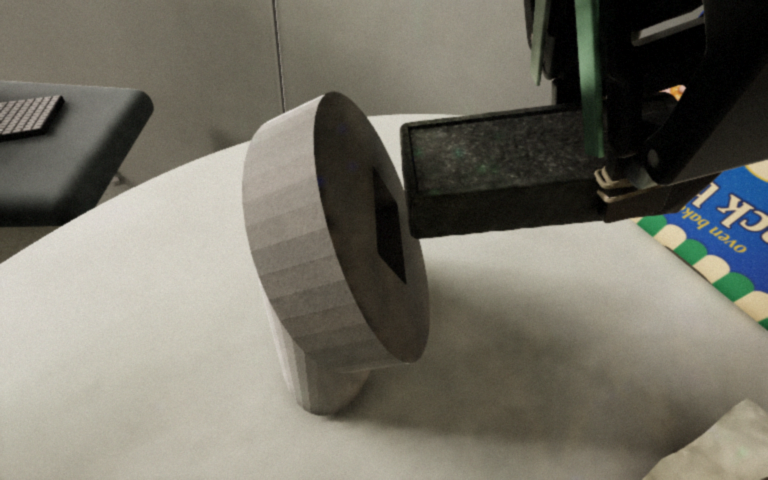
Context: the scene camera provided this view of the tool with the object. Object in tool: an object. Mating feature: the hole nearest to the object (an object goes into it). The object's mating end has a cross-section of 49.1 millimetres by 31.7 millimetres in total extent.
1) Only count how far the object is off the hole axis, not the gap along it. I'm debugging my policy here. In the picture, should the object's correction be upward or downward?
Downward
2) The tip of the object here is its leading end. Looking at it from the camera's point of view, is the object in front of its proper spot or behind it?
behind
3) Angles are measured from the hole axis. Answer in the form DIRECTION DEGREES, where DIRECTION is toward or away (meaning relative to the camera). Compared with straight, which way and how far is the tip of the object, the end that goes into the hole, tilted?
toward 13.0
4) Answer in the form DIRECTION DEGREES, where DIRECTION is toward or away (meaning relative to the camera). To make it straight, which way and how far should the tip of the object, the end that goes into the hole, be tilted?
away 13.0
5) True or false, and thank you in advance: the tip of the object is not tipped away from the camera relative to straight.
True
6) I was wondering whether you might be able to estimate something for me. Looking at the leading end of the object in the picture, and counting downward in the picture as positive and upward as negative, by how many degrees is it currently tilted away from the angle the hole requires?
-12.1°
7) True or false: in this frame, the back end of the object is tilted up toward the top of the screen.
False
